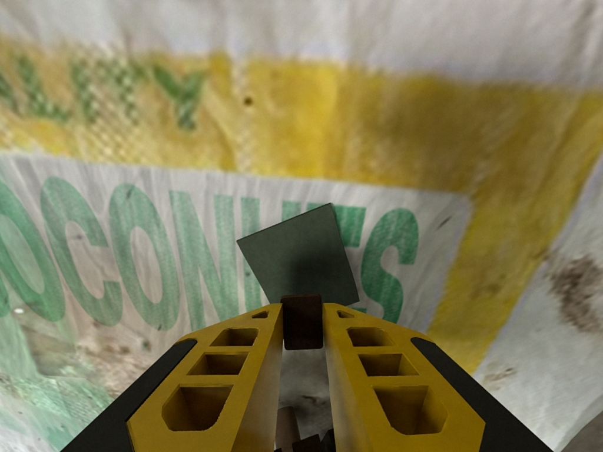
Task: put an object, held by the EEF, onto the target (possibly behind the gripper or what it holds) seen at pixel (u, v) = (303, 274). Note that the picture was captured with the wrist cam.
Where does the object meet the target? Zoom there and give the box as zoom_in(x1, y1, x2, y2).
zoom_in(180, 100, 440, 360)
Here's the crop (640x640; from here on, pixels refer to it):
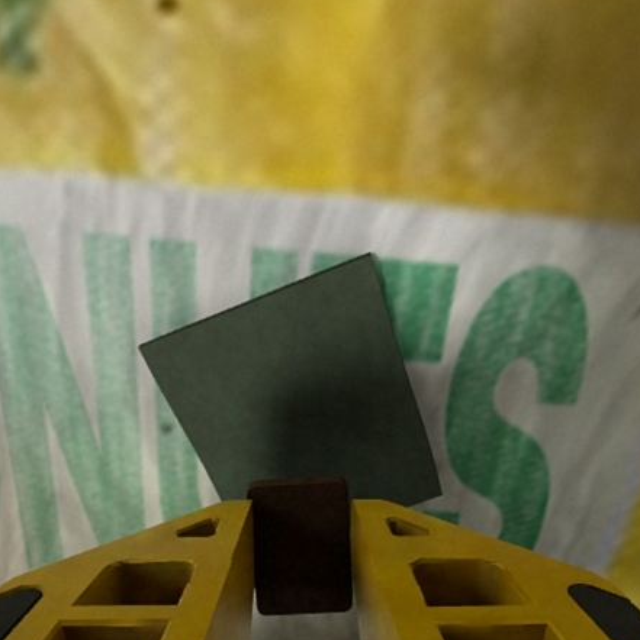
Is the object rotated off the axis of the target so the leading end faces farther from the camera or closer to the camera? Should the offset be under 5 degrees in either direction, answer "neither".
Farther
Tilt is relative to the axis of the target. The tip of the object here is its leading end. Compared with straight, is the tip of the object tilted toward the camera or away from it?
The tip is tilted 10° away from the camera.
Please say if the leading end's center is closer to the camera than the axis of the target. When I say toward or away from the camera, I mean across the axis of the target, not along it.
No
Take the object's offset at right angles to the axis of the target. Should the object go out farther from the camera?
No
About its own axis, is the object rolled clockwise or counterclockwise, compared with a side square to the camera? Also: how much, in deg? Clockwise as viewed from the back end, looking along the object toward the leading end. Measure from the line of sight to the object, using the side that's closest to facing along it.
3 degrees counterclockwise
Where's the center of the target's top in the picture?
(303, 428)
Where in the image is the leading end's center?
(301, 543)
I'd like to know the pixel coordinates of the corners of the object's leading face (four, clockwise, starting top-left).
(246, 480), (346, 475), (352, 604), (257, 608)
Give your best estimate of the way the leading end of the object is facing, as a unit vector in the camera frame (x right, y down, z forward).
[0.00, -0.22, 0.97]
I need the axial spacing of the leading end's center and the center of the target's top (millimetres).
24.1
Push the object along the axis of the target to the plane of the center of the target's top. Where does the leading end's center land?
(303, 452)
